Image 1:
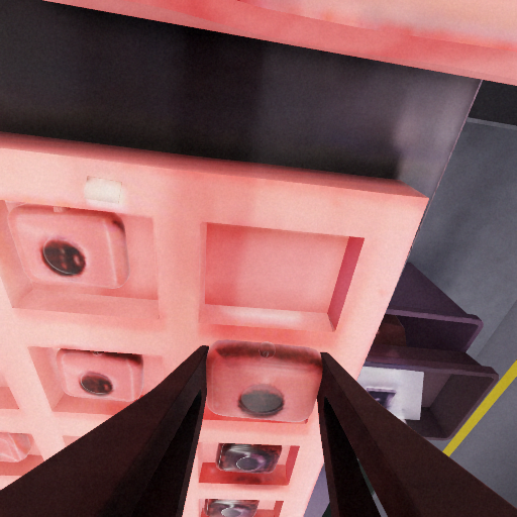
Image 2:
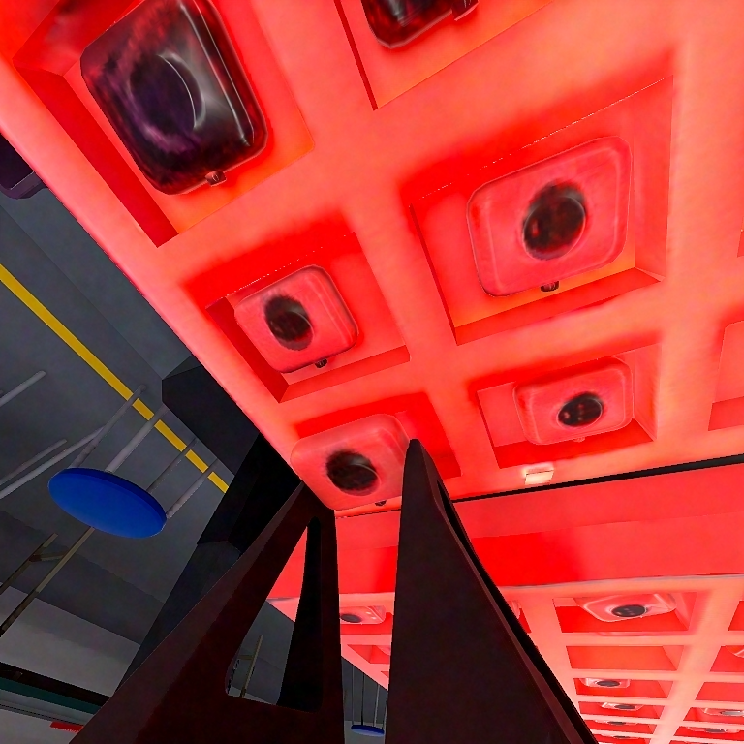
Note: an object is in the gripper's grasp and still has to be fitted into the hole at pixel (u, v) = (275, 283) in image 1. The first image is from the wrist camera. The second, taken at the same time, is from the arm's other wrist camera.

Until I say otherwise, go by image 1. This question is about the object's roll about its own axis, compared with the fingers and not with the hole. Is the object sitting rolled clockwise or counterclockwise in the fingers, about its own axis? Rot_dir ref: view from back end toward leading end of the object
clockwise
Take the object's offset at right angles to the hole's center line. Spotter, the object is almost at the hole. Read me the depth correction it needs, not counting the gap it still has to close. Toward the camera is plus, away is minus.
+25.5 mm
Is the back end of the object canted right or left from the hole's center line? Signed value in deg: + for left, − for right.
3
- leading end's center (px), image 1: (262, 373)
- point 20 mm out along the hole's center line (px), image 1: (279, 315)
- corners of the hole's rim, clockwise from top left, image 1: (199, 220), (365, 236), (335, 332), (197, 323)
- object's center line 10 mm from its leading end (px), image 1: (261, 397)
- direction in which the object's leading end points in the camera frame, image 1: [0.04, -0.49, 0.87]
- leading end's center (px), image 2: (359, 457)
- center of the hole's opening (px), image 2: (385, 456)
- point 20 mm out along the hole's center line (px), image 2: (382, 494)
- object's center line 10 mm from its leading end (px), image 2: (356, 479)
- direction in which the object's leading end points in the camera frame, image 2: [0.06, -0.53, 0.85]
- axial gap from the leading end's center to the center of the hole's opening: 22.6 mm
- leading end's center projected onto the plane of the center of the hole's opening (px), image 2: (366, 415)
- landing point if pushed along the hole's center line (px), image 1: (260, 331)
